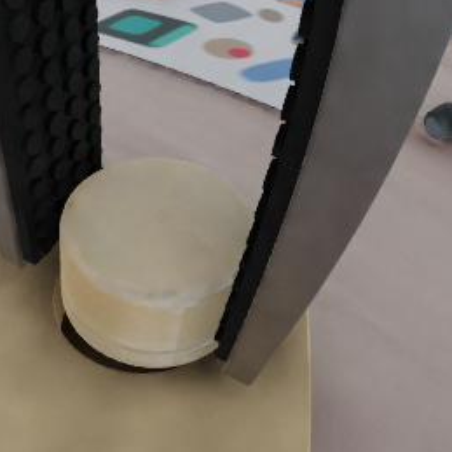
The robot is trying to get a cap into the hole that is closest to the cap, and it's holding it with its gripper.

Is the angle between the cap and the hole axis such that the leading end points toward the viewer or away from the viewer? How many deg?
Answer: 0°
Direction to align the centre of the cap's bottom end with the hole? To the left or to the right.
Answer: Left
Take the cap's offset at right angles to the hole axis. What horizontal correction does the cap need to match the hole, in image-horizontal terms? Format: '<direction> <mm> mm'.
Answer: left 2 mm
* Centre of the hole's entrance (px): (143, 291)
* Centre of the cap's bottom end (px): (152, 289)
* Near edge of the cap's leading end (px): (151, 370)
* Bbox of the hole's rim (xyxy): [53, 226, 234, 373]
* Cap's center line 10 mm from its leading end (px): (158, 249)
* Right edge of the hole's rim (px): (234, 290)
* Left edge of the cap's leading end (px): (62, 284)
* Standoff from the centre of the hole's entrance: 1 mm
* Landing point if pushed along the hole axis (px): (152, 293)
